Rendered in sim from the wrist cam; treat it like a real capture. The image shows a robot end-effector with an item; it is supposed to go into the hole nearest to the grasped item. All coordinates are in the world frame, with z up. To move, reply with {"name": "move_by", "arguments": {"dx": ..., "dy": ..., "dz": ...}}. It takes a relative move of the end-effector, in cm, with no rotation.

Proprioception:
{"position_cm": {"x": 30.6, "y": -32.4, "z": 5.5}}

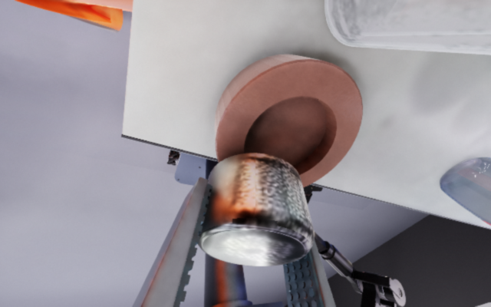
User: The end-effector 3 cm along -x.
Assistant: {"name": "move_by", "arguments": {"dx": -3.0, "dy": 0.0, "dz": 0.0}}

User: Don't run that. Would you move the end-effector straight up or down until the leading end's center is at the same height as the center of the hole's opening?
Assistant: {"name": "move_by", "arguments": {"dx": 0.0, "dy": 0.0, "dz": -0.9}}
